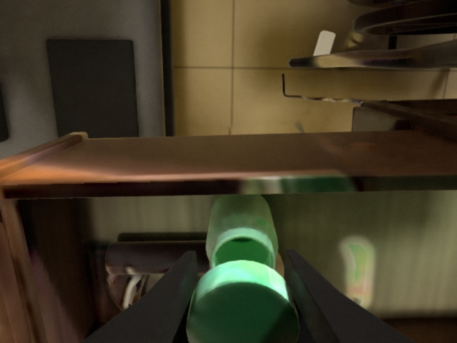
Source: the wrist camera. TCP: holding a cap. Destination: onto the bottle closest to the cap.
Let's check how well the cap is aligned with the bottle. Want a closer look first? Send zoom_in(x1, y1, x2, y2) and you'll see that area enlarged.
zoom_in(140, 150, 330, 340)
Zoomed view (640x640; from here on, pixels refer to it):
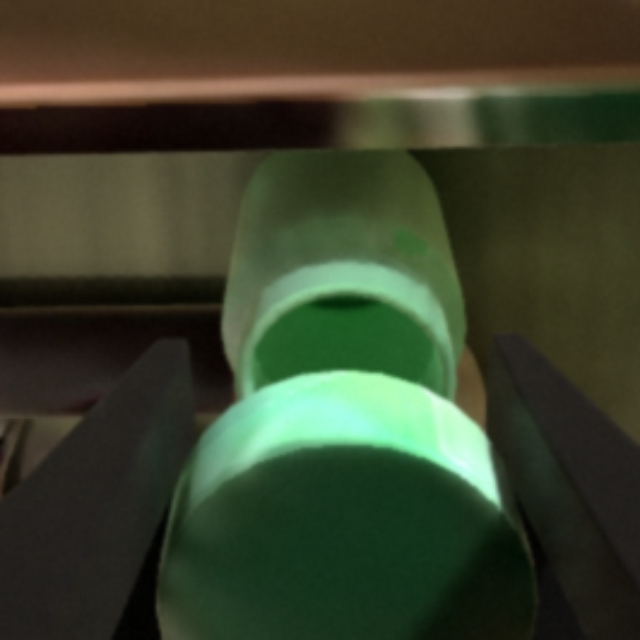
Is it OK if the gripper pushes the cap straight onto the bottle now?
Not yet. Shift the cap 1 mm to the right and 5 mm further from the camera. Then slide it straight on.
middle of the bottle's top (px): (345, 386)
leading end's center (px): (343, 520)
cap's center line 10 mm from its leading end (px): (346, 602)
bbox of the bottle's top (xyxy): [233, 285, 456, 482]
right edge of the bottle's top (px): (458, 384)
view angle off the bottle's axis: 31°
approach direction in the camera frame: [0.02, -0.28, 0.96]
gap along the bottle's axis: 30 mm
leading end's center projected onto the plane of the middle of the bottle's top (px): (339, 345)
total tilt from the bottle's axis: 1°
